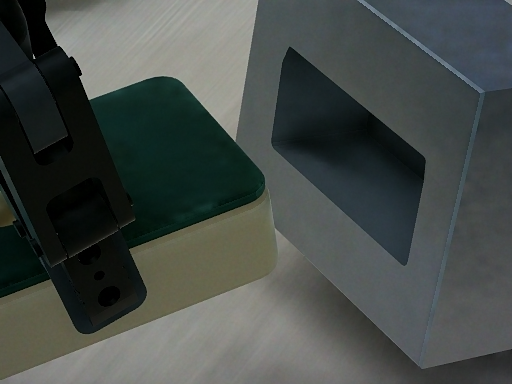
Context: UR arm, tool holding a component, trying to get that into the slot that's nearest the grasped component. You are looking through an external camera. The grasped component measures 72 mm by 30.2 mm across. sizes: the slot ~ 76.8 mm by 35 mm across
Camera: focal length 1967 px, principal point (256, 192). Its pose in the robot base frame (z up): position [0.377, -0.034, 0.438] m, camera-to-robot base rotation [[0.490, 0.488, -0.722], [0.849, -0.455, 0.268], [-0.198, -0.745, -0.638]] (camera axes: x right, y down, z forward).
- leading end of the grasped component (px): (229, 163)
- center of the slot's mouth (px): (343, 151)
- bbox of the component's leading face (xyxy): [181, 79, 281, 254]
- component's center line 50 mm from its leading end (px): (72, 222)
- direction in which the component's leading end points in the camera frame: [0.89, -0.34, 0.31]
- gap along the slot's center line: 31.6 mm
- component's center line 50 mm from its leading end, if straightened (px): (75, 186)
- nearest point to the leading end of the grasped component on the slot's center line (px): (252, 165)
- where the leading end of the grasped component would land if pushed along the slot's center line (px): (319, 150)
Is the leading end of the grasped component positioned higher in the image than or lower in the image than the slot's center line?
higher
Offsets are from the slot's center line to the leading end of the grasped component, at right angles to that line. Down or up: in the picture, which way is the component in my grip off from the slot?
up
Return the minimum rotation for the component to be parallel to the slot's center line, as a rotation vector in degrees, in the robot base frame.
[-16, 1, 4]
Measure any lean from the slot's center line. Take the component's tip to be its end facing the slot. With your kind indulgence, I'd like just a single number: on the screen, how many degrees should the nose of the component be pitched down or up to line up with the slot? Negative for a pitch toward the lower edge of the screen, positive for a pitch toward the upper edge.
-12°
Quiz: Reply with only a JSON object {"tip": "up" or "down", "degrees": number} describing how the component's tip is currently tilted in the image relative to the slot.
{"tip": "up", "degrees": 12}
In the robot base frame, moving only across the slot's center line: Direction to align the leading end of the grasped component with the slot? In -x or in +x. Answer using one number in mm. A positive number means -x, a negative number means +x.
-11.5
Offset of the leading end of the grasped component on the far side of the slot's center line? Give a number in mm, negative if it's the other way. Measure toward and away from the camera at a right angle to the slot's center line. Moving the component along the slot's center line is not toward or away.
12.8
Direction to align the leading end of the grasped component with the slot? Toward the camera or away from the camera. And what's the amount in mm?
toward, 12.8 mm
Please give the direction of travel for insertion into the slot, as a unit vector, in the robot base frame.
[-0.02, 0.92, -0.39]
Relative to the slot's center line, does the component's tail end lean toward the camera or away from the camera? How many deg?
away, 12°
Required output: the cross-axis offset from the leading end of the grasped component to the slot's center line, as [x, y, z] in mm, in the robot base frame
[11.5, 2.4, 5.2]
